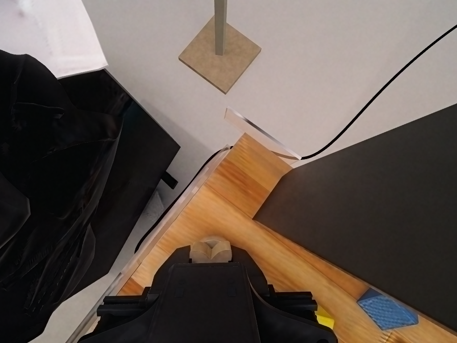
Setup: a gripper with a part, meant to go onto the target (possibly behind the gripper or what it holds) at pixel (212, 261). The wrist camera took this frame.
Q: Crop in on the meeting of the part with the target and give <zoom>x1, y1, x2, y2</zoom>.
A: <zoom>160, 200, 270, 310</zoom>
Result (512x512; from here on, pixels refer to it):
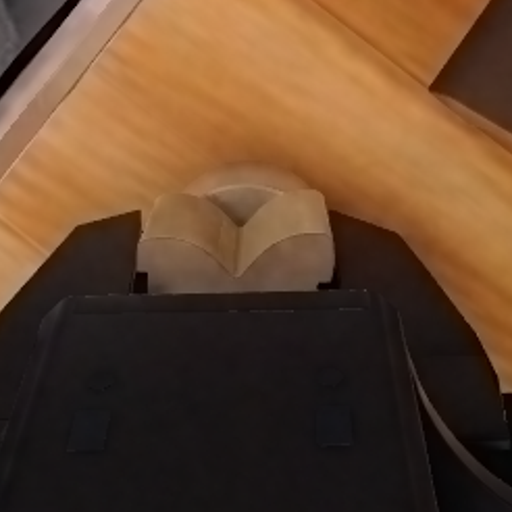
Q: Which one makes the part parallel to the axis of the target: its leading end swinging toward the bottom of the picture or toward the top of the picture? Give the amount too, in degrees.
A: down, 4 deg
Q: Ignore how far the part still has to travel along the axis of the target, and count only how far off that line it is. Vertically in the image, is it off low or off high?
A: High
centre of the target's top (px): [243, 285]
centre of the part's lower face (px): [241, 277]
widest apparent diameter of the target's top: 206 px
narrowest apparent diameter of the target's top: 197 px
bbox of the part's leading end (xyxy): [154, 188, 327, 368]
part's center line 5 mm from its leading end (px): [240, 288]
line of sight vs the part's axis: 15 deg
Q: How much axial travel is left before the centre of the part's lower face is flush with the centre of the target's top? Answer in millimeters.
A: Can't tell exactly when looking along the axis: probably 0 to 17 mm. A look from the side would help.
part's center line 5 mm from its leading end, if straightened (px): [240, 285]
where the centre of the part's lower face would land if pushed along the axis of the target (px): [241, 272]
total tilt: 4 deg
